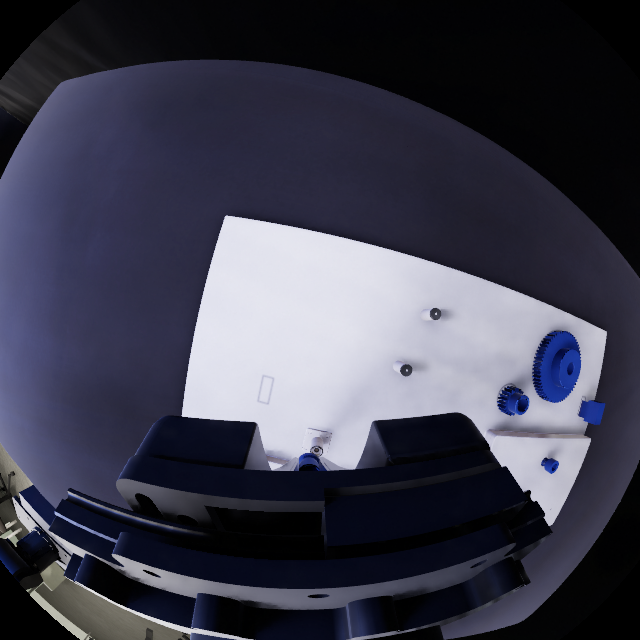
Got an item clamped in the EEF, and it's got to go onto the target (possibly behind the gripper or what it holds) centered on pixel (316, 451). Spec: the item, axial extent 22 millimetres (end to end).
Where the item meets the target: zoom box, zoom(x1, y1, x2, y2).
zoom(250, 410, 350, 510)
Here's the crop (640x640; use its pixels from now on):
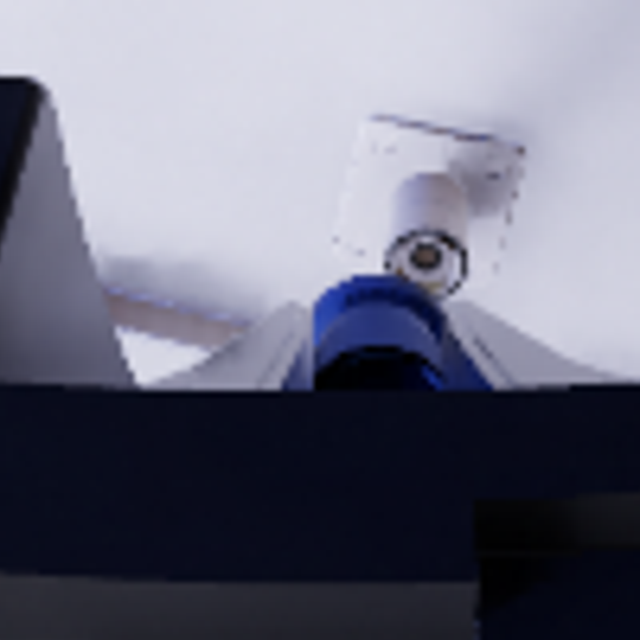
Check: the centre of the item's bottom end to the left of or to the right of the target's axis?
Left
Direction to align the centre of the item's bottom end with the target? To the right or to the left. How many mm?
4 mm right
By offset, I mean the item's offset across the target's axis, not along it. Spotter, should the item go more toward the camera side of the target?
Yes
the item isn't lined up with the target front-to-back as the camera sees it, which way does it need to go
forward, toward the camera
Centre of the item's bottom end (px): (376, 335)
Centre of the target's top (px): (426, 267)
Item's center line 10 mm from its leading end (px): (378, 384)
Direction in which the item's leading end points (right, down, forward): [-0.05, 0.04, 1.00]
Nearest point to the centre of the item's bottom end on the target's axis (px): (424, 321)
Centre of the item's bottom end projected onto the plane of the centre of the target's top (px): (381, 280)
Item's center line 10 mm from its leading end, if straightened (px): (371, 387)
